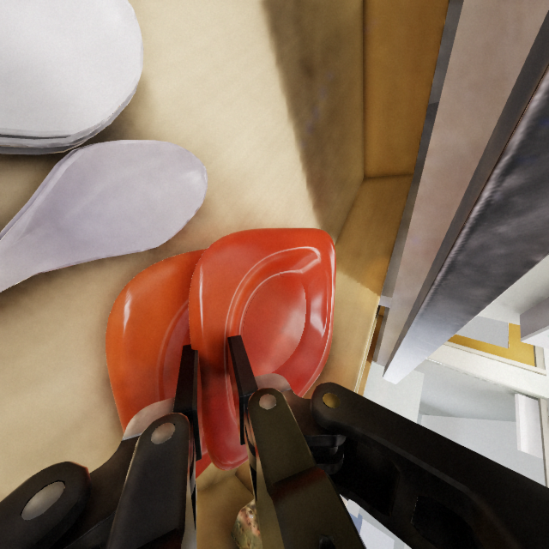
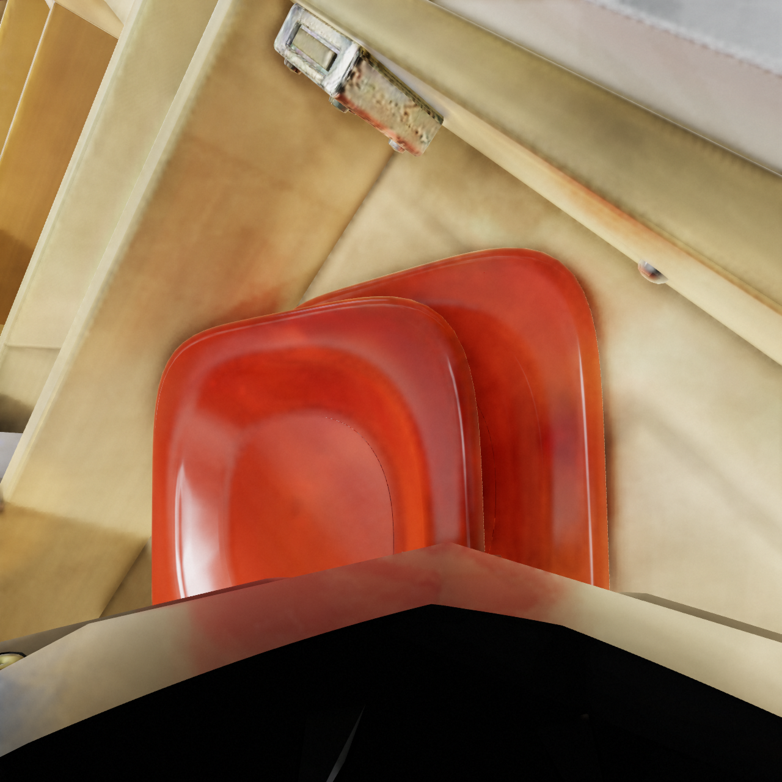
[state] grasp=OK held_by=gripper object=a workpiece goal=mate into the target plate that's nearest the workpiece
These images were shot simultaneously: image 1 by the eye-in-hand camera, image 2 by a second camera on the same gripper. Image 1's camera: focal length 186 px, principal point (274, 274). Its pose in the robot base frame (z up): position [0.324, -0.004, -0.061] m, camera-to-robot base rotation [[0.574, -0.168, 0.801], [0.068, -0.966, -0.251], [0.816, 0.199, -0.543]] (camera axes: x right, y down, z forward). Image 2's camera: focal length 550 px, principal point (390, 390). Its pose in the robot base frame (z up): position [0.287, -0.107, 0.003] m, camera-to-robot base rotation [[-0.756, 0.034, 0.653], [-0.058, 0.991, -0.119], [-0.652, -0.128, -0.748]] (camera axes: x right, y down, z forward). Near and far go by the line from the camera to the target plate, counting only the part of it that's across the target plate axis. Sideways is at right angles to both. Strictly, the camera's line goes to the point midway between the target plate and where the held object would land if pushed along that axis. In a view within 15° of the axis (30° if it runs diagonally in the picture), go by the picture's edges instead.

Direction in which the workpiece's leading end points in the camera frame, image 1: [-0.76, -0.13, 0.64]
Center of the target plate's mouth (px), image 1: (250, 346)
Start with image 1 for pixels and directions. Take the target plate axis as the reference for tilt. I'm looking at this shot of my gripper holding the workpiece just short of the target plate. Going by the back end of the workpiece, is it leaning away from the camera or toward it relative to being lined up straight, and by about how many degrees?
Toward the camera, 8°
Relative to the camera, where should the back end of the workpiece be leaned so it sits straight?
Away from the camera
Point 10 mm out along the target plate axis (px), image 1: (260, 352)
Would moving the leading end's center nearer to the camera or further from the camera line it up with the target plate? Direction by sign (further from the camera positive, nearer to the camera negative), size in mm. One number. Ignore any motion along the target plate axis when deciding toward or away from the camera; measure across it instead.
-7.3
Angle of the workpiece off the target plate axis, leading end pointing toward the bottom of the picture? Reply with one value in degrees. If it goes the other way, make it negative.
0
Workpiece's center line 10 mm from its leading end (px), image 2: (285, 528)
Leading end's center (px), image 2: (305, 524)
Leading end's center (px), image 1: (279, 323)
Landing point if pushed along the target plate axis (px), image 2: (330, 522)
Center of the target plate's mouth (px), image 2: (374, 486)
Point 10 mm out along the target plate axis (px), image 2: (354, 486)
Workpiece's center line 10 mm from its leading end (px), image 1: (289, 327)
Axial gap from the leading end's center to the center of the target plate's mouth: 11.9 mm
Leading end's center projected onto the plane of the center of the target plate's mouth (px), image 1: (267, 318)
